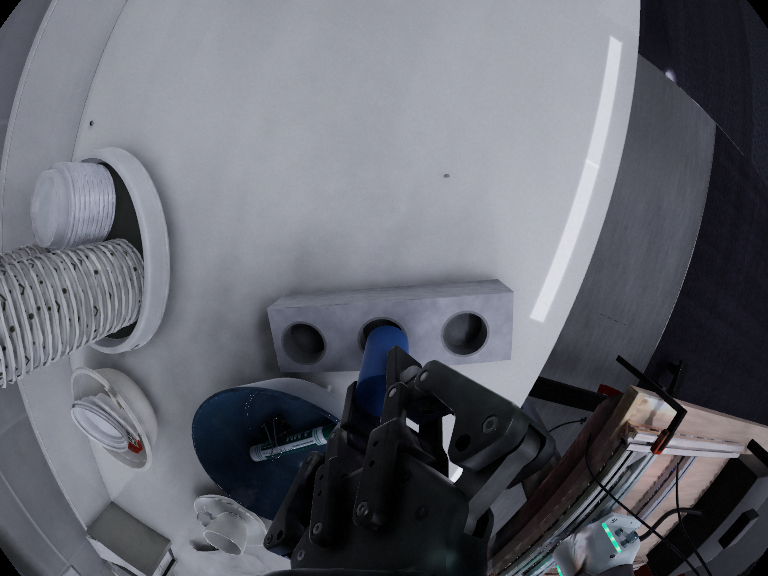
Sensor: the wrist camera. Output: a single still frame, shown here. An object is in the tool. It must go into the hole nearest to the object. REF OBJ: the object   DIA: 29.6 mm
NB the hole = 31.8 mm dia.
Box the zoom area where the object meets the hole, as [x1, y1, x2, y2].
[330, 280, 450, 400]
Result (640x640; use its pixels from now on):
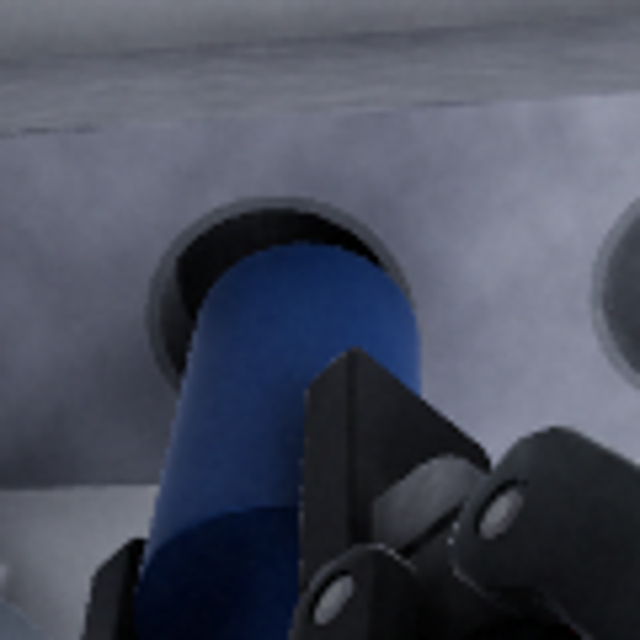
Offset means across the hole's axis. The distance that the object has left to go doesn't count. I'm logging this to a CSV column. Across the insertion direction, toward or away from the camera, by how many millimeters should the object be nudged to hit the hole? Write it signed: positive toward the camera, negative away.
1.7
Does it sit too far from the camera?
Yes.
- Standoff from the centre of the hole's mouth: 1.3 mm
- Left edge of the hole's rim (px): (160, 302)
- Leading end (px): (307, 342)
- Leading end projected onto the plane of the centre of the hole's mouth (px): (307, 338)
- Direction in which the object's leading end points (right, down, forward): [0.06, -0.32, 0.95]
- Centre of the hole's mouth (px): (279, 322)
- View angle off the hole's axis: 24°
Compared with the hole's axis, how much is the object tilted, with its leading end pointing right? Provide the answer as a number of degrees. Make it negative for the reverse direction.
-1
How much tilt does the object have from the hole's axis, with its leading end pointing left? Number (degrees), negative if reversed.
1
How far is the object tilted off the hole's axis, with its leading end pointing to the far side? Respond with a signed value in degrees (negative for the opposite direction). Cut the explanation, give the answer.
-5
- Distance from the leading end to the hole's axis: 4.4 mm
